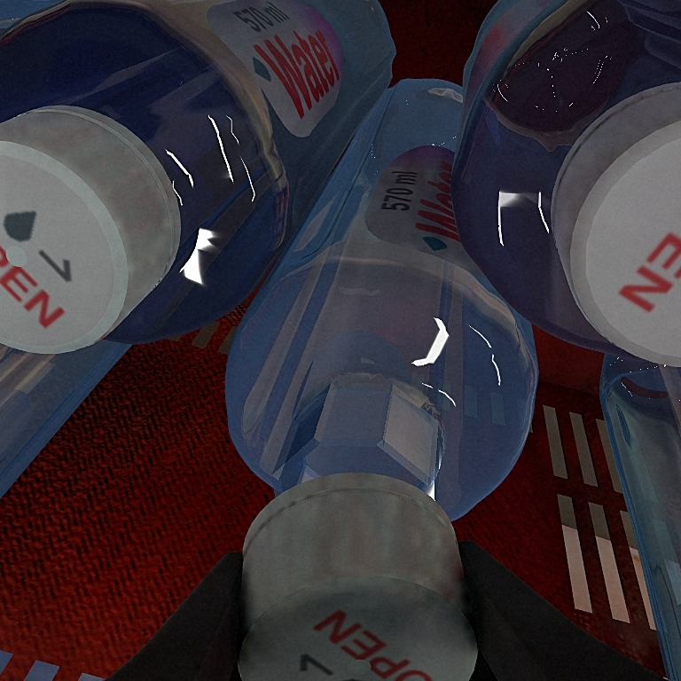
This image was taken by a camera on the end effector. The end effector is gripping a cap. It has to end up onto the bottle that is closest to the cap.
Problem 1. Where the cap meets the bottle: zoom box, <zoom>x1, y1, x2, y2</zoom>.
<zoom>180, 351, 510, 681</zoom>
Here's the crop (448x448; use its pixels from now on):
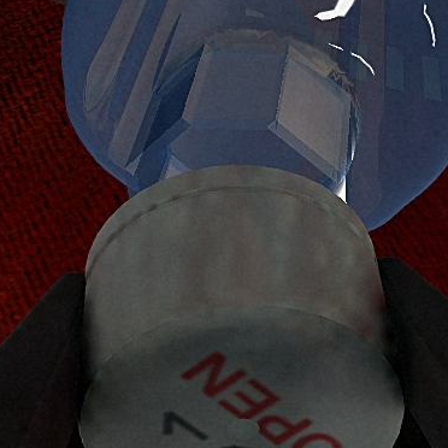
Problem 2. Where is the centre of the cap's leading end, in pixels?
(230, 277)
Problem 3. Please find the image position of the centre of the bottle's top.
(236, 208)
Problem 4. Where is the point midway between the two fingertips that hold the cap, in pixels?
(232, 309)
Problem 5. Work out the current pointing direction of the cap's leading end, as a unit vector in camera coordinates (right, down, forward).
[-0.05, -0.48, 0.88]
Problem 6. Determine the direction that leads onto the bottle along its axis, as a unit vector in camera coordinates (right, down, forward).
[0.15, -0.47, 0.87]
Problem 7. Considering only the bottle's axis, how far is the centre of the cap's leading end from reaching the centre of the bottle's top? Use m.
0.0058 m
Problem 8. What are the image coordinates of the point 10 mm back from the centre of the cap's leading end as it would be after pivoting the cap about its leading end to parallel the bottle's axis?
(217, 347)
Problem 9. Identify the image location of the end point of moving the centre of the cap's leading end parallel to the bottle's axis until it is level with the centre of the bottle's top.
(238, 241)
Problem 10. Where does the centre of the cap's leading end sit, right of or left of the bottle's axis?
right
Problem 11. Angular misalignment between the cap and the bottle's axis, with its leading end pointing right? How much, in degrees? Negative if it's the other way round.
-11.5
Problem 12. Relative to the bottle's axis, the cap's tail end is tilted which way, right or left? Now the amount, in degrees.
11.5° right
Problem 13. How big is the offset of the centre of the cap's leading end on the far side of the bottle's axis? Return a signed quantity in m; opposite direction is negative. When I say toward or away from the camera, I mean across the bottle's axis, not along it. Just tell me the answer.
+0.0047
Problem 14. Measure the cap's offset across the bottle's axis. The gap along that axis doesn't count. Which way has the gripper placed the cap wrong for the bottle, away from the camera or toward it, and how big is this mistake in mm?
Away from the camera, 4.7 mm.
